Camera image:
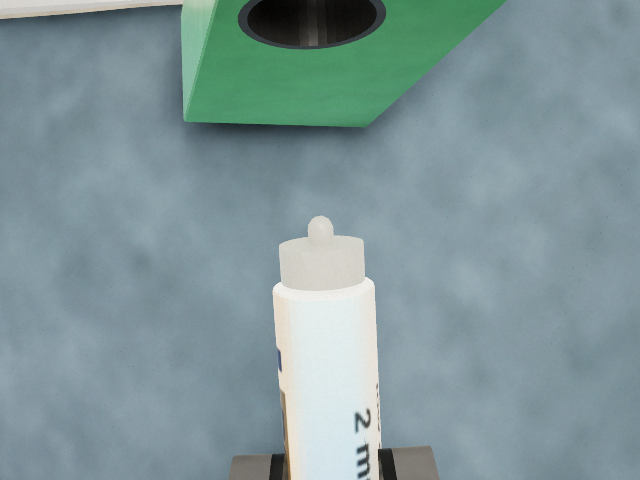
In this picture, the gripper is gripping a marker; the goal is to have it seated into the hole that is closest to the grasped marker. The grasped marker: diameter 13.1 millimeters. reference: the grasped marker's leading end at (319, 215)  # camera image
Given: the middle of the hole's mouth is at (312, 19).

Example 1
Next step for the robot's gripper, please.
Swing the marker's back end 18.5 degrees to the near side, pivoting on its leading end. Move the marker 5.4 mm to the far side. Then slide it straight in.
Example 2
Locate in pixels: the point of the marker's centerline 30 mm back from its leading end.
(332, 435)
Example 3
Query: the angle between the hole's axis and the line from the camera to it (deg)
64.8 degrees
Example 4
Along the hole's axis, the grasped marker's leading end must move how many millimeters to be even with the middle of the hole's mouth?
28.8 mm
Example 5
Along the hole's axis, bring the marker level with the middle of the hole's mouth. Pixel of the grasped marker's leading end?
(308, 1)
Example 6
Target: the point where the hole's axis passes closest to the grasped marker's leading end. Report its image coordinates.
(323, 222)
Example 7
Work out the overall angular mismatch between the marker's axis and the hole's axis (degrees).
18.5 degrees
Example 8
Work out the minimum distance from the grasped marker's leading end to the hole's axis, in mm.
5.4 mm
